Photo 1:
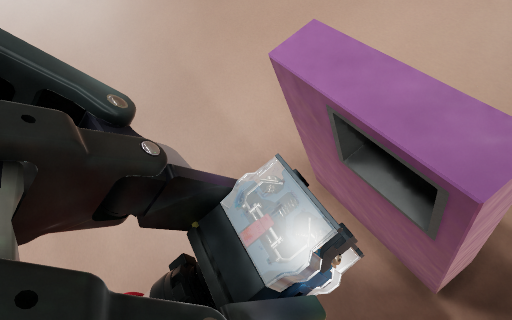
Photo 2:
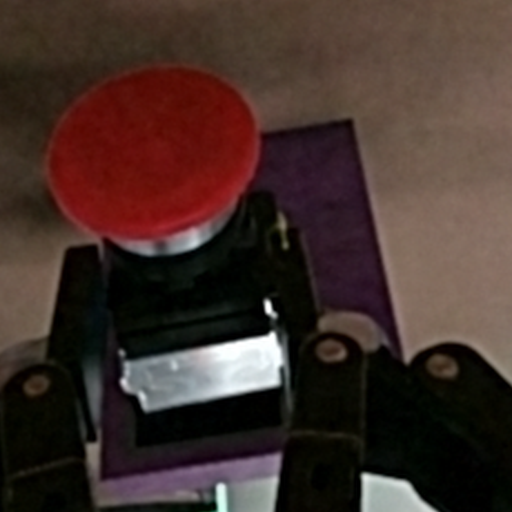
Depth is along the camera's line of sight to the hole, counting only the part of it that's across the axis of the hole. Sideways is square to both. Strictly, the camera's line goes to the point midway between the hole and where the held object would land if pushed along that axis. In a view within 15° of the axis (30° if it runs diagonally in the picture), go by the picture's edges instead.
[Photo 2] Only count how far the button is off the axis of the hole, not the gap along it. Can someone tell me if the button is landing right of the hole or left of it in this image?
It's landing right of it.

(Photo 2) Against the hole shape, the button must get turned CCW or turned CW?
CW

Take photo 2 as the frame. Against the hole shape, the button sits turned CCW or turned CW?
CCW

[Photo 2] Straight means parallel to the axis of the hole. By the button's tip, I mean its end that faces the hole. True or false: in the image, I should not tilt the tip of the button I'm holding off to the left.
True

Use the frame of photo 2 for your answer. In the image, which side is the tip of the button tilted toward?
Left

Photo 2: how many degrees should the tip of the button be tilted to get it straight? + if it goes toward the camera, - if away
-6°

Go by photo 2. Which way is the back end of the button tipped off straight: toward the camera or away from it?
The back end is tipped away from the camera.

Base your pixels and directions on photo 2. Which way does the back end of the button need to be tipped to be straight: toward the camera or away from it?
The back end needs to be tipped toward the camera.

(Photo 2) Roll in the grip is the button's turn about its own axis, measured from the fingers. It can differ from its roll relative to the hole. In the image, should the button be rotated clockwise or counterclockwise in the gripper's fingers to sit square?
clockwise

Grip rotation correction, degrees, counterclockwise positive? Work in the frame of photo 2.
-3°
